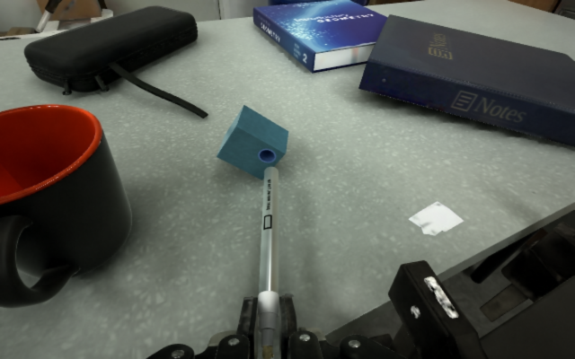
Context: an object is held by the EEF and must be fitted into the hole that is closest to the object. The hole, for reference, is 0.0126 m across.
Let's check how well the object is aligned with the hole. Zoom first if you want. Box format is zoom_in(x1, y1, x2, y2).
zoom_in(210, 130, 310, 230)
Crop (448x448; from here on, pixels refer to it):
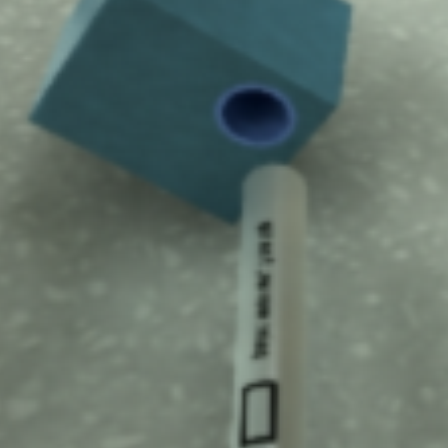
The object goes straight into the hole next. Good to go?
Not yet. Swing the object's back end 6° to the left, pivoting on its leading end. Shift the object 6 mm to the left and 3 mm further from the camera. Then guide it straight in.
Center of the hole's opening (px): (255, 116)
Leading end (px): (274, 183)
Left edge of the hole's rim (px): (222, 109)
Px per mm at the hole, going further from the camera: 4.1
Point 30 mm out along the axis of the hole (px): (233, 229)
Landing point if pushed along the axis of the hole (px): (287, 108)
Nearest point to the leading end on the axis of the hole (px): (240, 191)
